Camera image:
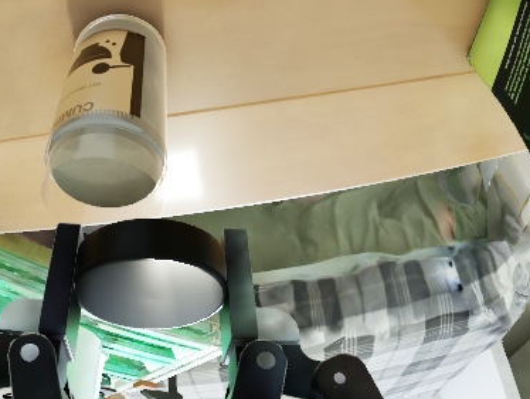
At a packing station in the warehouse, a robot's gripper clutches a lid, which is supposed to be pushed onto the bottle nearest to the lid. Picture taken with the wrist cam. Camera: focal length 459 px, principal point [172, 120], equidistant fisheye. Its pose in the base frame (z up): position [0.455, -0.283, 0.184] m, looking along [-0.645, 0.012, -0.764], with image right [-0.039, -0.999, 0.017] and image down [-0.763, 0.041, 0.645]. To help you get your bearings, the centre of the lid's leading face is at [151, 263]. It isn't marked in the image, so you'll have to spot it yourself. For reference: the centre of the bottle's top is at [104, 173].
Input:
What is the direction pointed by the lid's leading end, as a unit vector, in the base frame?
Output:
[-0.01, 0.00, -1.00]
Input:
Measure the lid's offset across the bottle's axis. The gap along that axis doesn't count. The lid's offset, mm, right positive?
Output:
17 mm
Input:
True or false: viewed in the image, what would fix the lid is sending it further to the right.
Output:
False
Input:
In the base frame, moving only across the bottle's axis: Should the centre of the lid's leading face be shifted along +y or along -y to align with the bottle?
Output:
+y
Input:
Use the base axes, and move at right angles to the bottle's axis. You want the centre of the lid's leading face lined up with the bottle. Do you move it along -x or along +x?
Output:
+x
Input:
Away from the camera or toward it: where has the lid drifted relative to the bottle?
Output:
Away from it
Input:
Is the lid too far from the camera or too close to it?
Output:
Too far from the camera, by 4 mm.
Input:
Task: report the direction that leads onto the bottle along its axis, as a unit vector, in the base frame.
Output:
[0.00, 0.00, -1.00]
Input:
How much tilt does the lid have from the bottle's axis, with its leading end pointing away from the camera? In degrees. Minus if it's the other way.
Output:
1
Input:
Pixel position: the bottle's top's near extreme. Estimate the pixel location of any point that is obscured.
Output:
[105, 132]
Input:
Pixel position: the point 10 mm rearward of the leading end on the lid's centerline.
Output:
[150, 291]
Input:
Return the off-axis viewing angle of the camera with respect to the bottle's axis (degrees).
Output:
47°
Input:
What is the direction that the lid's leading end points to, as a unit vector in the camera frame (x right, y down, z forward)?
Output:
[-0.02, -0.64, 0.77]
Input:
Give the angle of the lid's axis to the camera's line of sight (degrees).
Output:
57°
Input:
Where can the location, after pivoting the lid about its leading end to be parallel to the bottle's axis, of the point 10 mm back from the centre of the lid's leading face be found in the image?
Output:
[150, 292]
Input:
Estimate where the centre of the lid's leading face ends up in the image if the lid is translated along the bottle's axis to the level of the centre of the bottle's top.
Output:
[152, 185]
